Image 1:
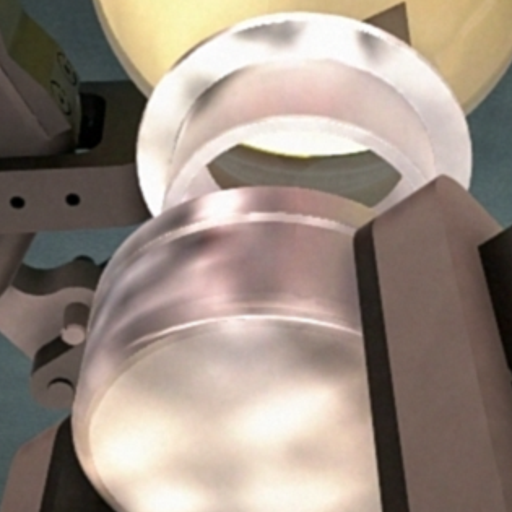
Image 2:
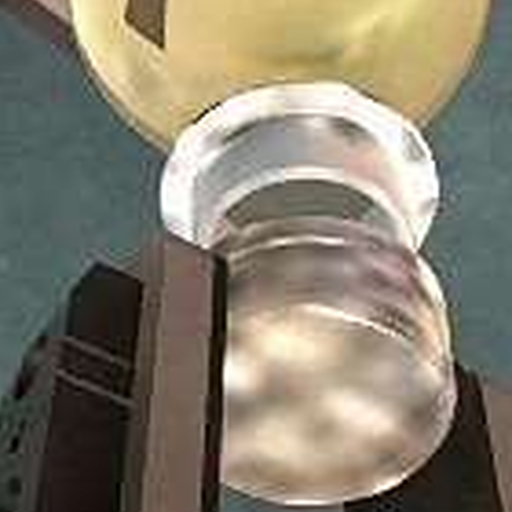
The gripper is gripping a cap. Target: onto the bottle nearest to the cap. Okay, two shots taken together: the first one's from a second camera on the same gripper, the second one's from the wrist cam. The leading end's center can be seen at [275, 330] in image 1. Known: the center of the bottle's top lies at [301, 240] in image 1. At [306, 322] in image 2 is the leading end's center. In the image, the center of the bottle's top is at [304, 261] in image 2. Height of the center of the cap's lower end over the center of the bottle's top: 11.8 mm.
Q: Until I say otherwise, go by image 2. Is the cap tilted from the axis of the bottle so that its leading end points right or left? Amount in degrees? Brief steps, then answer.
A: Leading end at [306, 322]
10 mm back along its center line: [311, 394]
If it were straight, that would be at [313, 393]
The difference has a component of 2.5 px left
At about 10.47 px/mm, that's 2.5 / 10.47 = 0.2 mm
Its back end leans asin(0.2 / 10) = 1° that way, so its leading end points right
So: Right, 1°
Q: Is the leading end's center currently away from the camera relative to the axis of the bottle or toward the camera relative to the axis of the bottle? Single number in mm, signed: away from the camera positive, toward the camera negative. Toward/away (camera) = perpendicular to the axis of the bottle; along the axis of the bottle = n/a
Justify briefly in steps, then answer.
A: Image 2: leading end at [306, 322], bottle at [304, 261]
Image 1: leading end at [275, 330], bottle at [301, 240]
Let g be the gap along the axis, d the offset away from image 2's camera, and s the offset to the right in image 2
s ≈ -0.4 mm
In image 2 it looks 6.2 mm out along the axis: 0.64 g + 0.77 d = 6.2
In image 1 it looks -1.8 mm across the axis (right is positive): 0.98 d + 0.21 s = -1.8
Solving: g = 11.8 mm, d = -1.8 mm
So: -1.8
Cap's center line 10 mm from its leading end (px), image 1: [270, 428]
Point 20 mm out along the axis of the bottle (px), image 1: [295, 408]
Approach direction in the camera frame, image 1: [-0.01, -0.59, 0.80]
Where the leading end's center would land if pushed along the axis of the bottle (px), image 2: [299, 248]
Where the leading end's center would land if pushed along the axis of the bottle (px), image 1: [280, 239]
